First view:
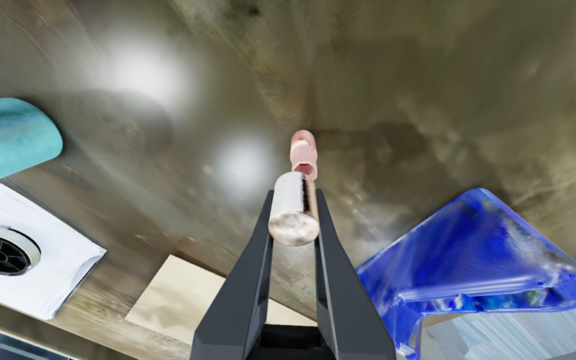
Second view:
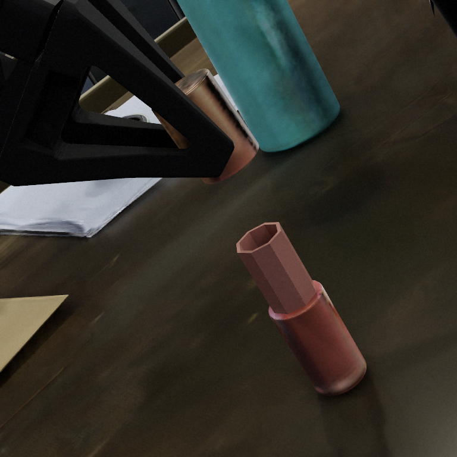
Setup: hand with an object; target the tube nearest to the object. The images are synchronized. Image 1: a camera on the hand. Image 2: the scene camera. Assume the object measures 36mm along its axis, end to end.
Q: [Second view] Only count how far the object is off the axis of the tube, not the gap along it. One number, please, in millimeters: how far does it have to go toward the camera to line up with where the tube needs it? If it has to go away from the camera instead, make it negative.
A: +5.8 mm

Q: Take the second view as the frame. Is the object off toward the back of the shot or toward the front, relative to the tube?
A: Toward the back

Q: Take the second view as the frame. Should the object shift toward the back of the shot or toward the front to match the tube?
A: Toward the front

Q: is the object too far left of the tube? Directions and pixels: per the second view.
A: no

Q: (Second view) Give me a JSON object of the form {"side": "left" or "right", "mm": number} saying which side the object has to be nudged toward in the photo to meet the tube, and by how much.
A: {"side": "left", "mm": 5.6}

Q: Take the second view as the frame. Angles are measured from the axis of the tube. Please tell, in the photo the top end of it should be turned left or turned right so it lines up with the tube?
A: right

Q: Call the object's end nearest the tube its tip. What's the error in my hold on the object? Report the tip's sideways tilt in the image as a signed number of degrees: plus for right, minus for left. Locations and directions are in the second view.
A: 4°

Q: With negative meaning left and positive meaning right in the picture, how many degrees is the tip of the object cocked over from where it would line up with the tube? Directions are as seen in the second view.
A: 4°
